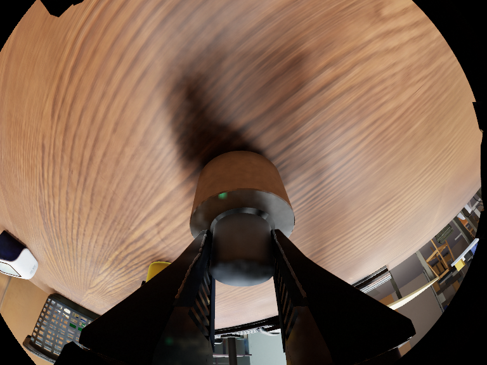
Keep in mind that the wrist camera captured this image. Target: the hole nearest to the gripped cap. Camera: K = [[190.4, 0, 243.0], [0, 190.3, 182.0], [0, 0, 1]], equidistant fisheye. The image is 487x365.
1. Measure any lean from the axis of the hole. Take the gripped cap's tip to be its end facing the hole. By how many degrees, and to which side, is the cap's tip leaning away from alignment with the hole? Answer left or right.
3 degrees, right

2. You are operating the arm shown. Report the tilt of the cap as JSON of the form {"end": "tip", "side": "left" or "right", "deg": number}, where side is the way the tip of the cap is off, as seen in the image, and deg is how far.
{"end": "tip", "side": "right", "deg": 3}
